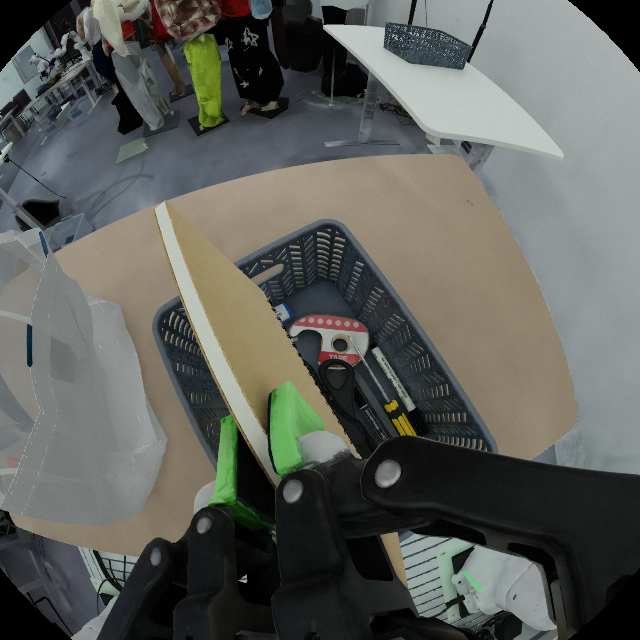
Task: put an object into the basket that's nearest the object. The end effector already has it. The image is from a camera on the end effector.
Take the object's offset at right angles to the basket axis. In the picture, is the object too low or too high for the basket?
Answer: It's too low in the picture.
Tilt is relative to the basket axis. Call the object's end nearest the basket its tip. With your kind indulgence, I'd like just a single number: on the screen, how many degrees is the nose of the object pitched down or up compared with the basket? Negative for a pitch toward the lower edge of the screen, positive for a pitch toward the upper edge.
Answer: +5°
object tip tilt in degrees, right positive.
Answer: 10
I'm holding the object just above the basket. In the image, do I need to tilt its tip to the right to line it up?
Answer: No
